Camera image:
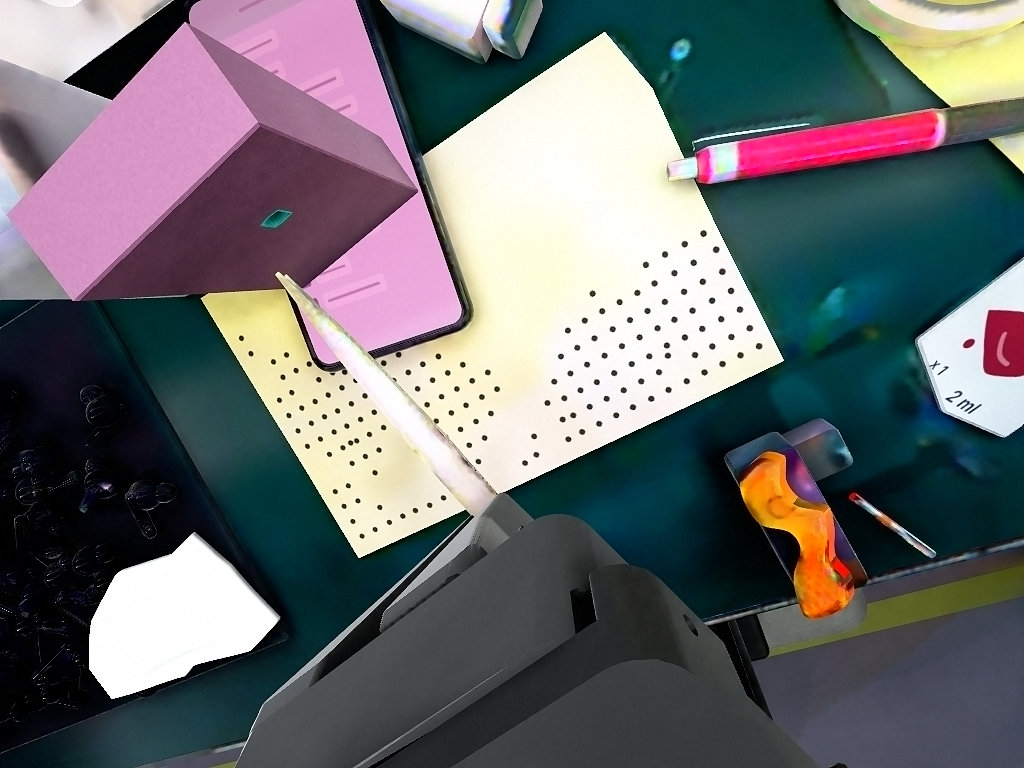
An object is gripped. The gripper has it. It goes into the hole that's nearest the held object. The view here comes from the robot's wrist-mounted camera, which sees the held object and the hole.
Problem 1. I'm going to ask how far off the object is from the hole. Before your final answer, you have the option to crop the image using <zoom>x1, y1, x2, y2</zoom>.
<zoom>140, 180, 360, 400</zoom>
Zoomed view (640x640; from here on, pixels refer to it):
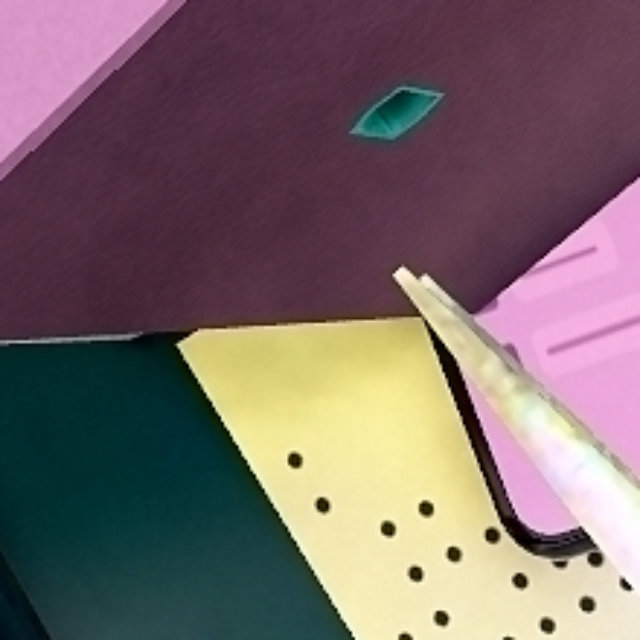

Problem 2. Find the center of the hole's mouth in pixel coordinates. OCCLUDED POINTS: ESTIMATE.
[397, 113]

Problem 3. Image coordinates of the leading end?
[410, 273]

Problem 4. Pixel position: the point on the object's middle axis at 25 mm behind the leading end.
[583, 470]

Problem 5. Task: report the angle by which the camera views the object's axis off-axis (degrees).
71 degrees

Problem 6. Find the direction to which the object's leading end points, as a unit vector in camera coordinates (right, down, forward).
[-0.65, -0.76, -0.06]

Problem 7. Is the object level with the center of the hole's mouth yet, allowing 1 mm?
no

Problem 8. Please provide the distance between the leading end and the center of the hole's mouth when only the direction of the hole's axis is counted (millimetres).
17 mm

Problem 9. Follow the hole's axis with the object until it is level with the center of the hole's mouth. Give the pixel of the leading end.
[300, 125]

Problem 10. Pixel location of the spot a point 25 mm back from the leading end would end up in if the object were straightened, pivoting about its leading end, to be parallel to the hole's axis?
[566, 485]

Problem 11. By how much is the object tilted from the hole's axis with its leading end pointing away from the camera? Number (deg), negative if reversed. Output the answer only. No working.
+1

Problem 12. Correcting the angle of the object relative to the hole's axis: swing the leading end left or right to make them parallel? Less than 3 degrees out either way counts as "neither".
right

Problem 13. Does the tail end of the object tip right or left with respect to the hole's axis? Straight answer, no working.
right

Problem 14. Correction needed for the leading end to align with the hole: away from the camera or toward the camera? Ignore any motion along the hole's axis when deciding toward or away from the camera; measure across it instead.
away

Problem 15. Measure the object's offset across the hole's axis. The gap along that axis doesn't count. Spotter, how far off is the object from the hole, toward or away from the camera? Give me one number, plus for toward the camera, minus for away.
+9 mm

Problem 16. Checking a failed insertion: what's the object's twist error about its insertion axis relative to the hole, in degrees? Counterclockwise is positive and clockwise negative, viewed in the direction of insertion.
-12°

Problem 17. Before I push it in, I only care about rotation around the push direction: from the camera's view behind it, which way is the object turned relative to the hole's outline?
Clockwise

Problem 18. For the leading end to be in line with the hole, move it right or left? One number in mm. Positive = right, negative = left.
+8

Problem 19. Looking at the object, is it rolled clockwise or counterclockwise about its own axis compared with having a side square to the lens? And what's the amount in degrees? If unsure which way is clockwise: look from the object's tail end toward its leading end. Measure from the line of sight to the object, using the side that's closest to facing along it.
counterclockwise, 12 degrees
